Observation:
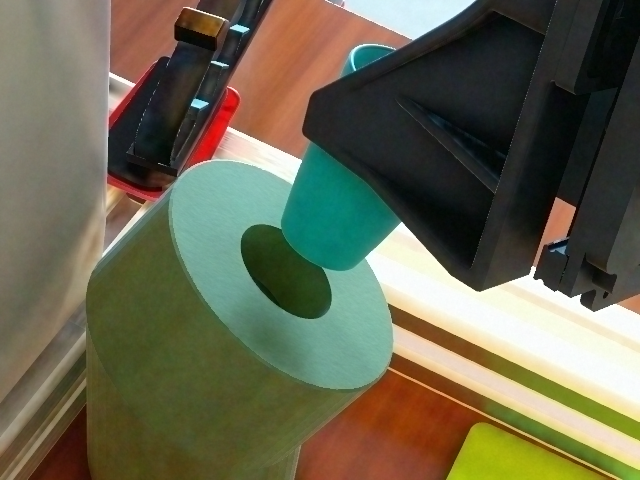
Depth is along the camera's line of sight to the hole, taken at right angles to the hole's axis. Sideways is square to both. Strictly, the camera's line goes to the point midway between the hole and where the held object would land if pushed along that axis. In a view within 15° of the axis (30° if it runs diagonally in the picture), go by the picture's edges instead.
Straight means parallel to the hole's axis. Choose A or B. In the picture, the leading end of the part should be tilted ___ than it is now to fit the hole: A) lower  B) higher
B
